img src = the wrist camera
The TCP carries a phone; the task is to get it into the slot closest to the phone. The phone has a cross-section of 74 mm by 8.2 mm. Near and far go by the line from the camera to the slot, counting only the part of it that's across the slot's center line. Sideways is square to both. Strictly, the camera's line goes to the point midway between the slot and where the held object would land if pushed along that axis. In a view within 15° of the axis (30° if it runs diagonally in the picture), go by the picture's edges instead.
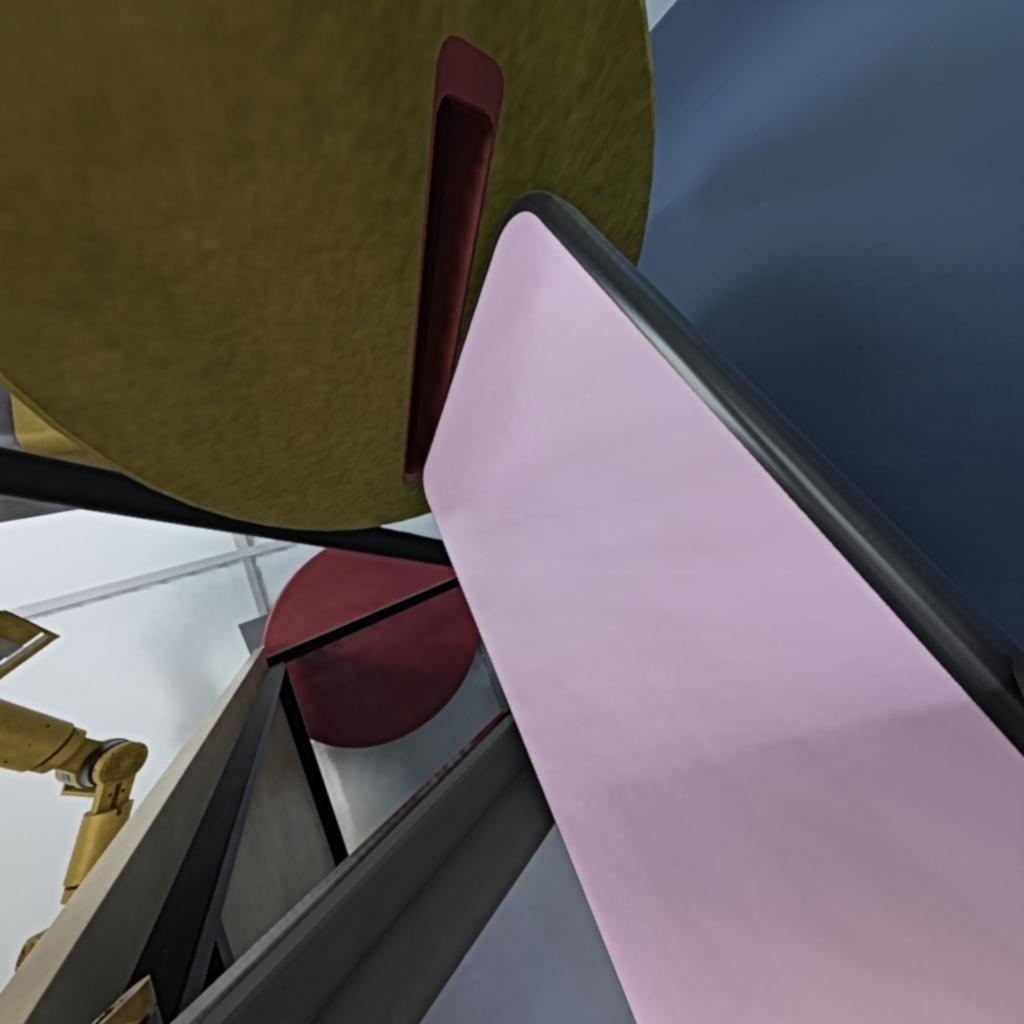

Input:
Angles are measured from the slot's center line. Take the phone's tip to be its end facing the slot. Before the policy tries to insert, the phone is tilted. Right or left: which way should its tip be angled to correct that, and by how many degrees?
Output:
Left, 9.1 degrees
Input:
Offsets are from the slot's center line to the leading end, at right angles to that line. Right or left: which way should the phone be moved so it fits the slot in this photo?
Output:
left
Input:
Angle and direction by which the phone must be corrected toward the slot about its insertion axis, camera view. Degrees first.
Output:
2.7° counterclockwise
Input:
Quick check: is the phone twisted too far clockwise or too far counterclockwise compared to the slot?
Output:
clockwise
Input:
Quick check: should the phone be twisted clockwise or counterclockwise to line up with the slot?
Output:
counterclockwise
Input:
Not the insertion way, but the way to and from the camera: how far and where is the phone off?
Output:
4.6 mm too far from the camera
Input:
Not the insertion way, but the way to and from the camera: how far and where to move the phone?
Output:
4.6 mm closer to the camera
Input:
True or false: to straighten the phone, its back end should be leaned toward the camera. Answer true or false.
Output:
true
